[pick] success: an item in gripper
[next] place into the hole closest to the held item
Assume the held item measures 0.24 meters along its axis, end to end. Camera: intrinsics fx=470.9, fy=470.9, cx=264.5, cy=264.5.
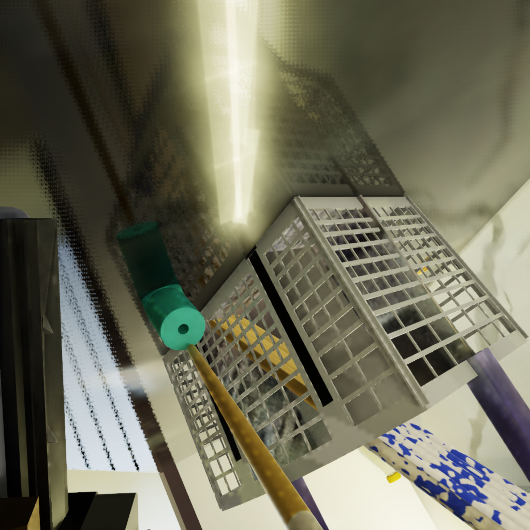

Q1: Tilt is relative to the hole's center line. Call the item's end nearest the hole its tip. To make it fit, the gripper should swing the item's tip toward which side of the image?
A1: Left

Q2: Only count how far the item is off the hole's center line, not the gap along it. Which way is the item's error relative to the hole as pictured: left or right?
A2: Right

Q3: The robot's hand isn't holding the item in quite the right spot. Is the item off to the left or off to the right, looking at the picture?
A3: It's off to the right.

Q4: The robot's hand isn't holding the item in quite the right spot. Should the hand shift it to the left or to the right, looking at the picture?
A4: It should shift it to the left.

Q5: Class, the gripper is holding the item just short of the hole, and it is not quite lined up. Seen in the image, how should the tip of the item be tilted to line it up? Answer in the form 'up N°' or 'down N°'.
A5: up 9°

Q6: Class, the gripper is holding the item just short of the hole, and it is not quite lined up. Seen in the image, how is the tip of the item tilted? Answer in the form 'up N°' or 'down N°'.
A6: down 9°

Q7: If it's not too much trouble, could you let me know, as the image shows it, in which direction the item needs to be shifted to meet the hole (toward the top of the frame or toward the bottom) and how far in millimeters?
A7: Toward the top of the frame, 9.8 mm
